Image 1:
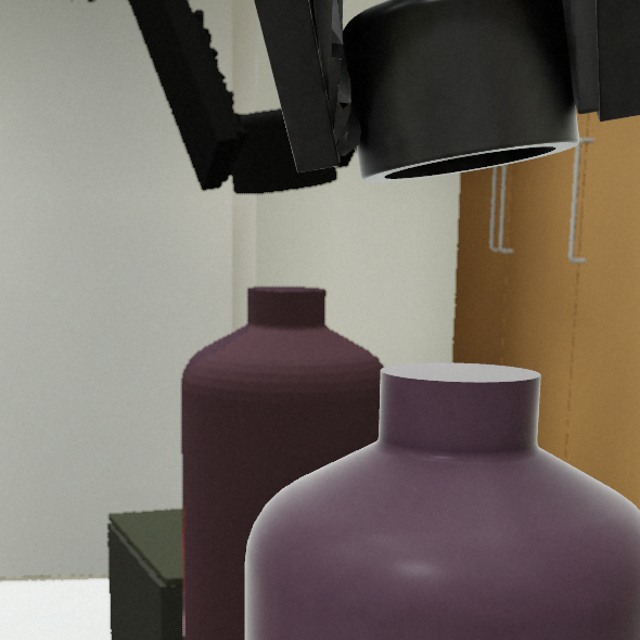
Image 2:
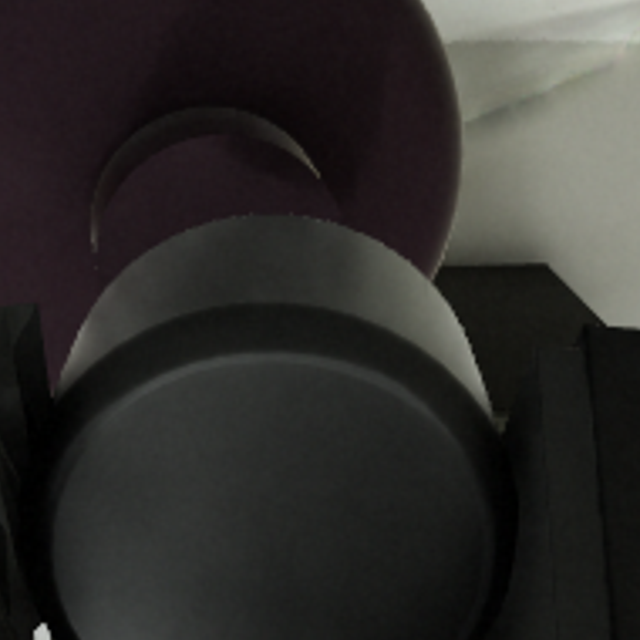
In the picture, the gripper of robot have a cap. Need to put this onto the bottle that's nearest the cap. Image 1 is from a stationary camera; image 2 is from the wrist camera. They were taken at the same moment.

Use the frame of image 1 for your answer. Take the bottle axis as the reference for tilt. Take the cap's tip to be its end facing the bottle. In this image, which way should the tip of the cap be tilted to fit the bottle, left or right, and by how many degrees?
Left, 10 degrees
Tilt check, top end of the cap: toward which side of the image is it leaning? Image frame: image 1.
Left
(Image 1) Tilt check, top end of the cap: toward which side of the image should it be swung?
Right
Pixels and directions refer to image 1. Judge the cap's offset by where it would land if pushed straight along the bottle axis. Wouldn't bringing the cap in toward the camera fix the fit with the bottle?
No
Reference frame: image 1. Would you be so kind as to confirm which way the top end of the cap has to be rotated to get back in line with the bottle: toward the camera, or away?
Toward
